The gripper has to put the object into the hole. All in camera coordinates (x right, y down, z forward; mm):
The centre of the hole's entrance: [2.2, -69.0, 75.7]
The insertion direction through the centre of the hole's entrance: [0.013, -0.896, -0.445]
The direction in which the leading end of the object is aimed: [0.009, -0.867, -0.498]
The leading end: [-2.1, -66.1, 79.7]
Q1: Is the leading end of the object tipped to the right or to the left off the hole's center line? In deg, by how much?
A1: Left, 0.2 deg
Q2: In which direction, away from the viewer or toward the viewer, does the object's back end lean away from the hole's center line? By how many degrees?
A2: Away, 3.4 deg
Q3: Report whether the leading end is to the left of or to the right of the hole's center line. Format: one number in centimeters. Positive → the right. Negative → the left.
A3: -0.4
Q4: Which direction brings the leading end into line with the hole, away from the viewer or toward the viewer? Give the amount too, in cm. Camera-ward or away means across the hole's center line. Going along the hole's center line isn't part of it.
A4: Toward, 0.2 cm
